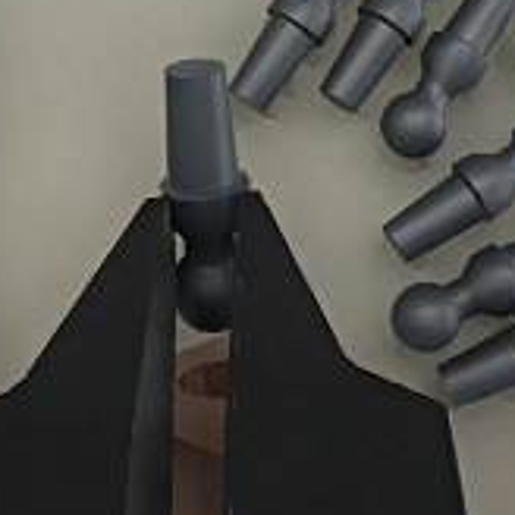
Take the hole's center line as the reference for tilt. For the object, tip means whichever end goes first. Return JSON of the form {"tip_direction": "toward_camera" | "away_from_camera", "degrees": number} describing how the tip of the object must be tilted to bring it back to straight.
{"tip_direction": "toward_camera", "degrees": 11}
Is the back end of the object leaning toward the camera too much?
Yes
